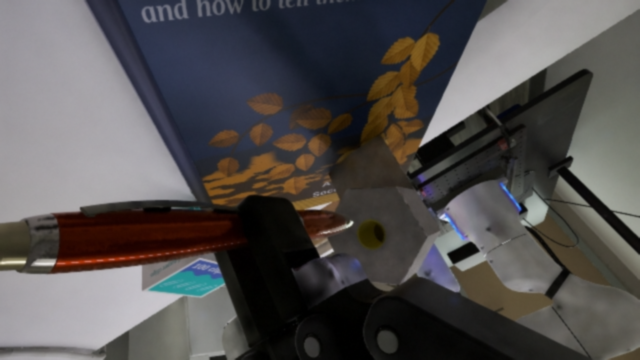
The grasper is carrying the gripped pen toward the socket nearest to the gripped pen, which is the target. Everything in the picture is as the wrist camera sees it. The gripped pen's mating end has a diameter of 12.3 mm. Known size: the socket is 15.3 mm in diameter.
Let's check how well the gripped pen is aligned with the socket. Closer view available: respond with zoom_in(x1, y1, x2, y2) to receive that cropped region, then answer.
zoom_in(310, 190, 410, 290)
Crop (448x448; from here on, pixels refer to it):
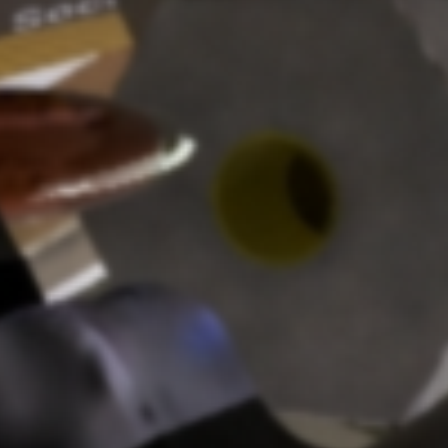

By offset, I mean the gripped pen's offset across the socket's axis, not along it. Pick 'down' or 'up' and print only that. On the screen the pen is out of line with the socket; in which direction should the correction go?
down

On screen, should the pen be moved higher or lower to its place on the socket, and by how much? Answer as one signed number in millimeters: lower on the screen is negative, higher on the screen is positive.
-8.6 mm

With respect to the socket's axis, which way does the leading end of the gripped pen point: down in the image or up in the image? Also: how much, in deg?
1° down

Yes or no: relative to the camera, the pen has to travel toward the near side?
Yes

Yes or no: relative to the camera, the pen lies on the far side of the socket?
Yes

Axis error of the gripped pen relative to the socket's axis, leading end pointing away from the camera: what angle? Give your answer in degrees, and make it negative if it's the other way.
0
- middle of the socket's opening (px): (274, 199)
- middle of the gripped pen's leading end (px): (181, 143)
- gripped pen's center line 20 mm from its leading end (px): (101, 148)
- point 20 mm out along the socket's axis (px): (211, 213)
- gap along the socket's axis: 14.6 mm
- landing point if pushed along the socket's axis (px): (228, 137)
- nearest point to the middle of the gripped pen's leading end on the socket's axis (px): (229, 209)
